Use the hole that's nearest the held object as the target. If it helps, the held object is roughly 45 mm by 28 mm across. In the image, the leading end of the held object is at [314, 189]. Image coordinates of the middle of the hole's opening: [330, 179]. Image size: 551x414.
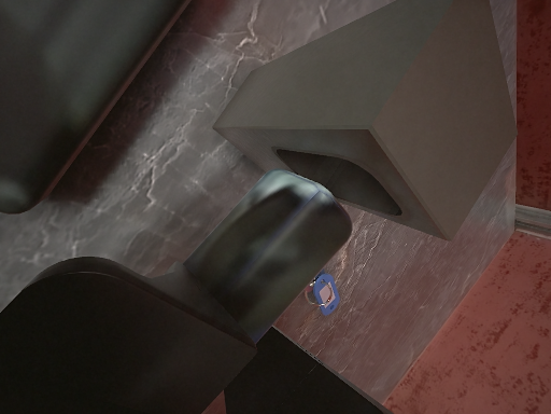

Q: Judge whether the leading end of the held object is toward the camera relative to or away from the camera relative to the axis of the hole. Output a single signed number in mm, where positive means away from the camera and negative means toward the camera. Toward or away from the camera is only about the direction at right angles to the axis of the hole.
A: 8.9
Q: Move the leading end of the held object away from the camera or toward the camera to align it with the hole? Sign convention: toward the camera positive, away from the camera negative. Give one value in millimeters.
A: 8.9
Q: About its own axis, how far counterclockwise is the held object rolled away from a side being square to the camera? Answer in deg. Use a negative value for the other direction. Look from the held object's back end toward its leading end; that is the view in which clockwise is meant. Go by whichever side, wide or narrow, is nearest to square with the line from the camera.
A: -32
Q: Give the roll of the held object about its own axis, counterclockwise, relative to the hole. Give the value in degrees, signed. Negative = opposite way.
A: 4
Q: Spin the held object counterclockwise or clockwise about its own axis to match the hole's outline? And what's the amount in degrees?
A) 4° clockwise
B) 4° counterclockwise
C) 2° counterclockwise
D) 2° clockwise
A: A
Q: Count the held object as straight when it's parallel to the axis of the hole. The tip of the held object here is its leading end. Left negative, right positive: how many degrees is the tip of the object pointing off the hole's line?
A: 9°
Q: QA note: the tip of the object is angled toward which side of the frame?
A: Right
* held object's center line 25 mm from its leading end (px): [272, 236]
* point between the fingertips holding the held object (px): [206, 290]
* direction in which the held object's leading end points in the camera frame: [0.67, -0.74, 0.03]
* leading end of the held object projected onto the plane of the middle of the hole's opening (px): [320, 180]
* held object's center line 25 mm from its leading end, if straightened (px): [279, 242]
